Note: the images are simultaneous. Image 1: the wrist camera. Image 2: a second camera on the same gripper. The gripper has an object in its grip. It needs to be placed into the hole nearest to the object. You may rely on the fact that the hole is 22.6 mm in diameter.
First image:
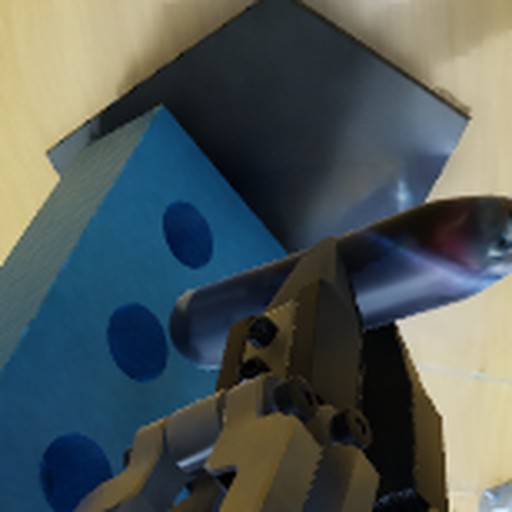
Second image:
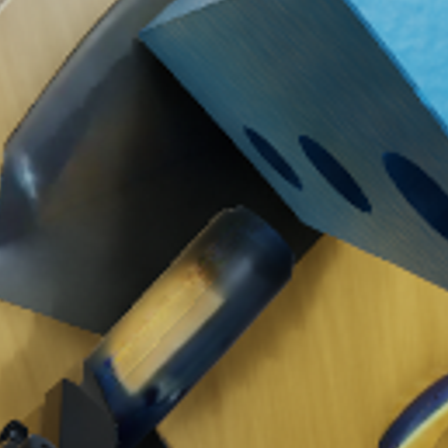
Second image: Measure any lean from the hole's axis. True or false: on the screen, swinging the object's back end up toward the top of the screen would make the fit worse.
False
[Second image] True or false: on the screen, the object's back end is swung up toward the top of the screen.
False
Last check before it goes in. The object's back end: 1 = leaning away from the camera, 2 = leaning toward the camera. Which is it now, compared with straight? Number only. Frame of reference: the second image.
2
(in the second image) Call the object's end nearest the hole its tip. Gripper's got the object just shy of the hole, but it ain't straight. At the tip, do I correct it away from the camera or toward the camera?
Toward
